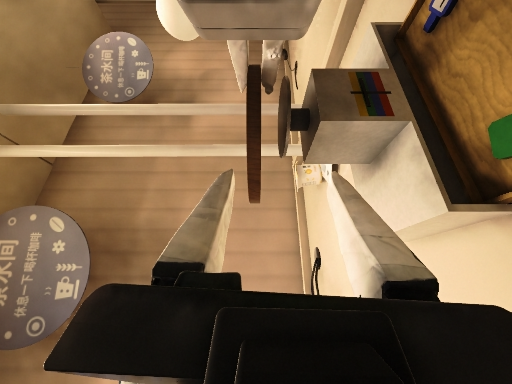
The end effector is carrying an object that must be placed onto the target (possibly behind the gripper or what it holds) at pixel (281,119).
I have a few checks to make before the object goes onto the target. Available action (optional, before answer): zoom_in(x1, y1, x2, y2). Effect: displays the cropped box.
zoom_in(150, 0, 390, 240)
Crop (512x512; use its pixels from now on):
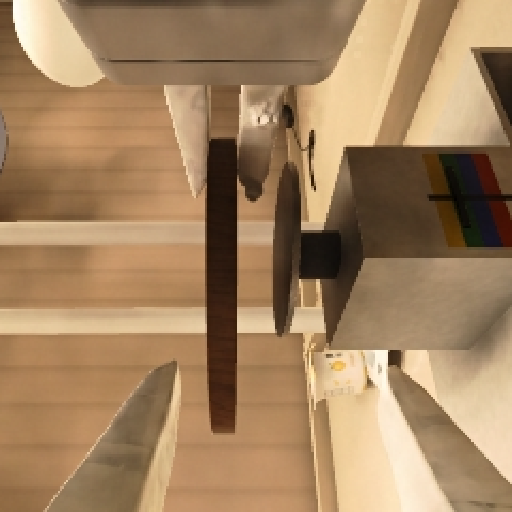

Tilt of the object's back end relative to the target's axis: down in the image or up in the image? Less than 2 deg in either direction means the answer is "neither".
neither

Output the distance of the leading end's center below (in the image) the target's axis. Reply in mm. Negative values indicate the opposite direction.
20

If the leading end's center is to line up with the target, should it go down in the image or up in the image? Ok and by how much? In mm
20 mm up
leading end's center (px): (235, 298)
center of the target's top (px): (280, 255)
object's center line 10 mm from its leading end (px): (215, 298)
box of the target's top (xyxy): [272, 162, 293, 337]
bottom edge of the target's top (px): (278, 337)
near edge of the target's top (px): (292, 250)
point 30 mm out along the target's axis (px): (217, 255)
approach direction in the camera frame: [1.00, 0.00, 0.00]
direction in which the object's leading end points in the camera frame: [1.00, 0.00, -0.01]
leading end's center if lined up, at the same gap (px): (235, 255)
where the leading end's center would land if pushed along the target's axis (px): (277, 298)
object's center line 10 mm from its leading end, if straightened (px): (215, 298)
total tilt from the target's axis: 1 deg
